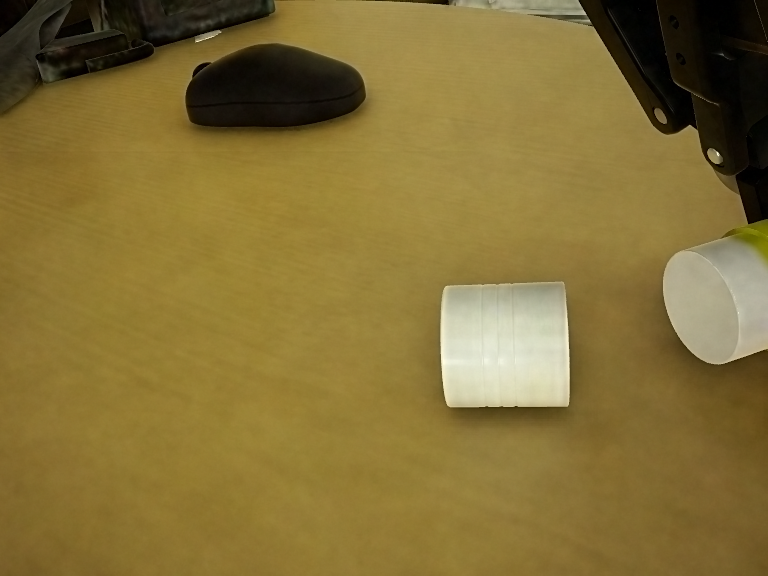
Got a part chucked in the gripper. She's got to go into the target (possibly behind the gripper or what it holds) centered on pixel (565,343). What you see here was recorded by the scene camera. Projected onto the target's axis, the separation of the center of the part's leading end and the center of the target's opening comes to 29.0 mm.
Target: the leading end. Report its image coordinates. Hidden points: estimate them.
(698, 307)
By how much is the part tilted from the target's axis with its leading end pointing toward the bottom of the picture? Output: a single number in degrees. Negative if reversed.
15
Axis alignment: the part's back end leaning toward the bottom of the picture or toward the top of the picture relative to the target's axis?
Up
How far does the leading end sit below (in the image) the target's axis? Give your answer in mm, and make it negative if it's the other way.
-7.4
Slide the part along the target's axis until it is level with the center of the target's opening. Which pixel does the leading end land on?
(565, 311)
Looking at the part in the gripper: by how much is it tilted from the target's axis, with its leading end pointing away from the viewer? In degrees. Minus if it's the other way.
-22
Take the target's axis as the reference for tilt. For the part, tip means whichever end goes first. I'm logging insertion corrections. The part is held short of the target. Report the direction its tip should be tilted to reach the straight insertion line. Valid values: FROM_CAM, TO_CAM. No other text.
FROM_CAM
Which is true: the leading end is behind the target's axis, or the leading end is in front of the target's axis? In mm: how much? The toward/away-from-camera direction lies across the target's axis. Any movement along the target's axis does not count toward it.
Hard to tell from this view: somewhere between 9.0 mm in front and 10.0 mm behind. A closer look or another angle would help.
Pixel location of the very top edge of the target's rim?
(563, 285)
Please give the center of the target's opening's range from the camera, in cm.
19.2 cm
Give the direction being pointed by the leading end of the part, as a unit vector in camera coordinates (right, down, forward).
[-0.94, 0.27, -0.21]
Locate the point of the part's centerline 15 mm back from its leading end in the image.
(754, 289)
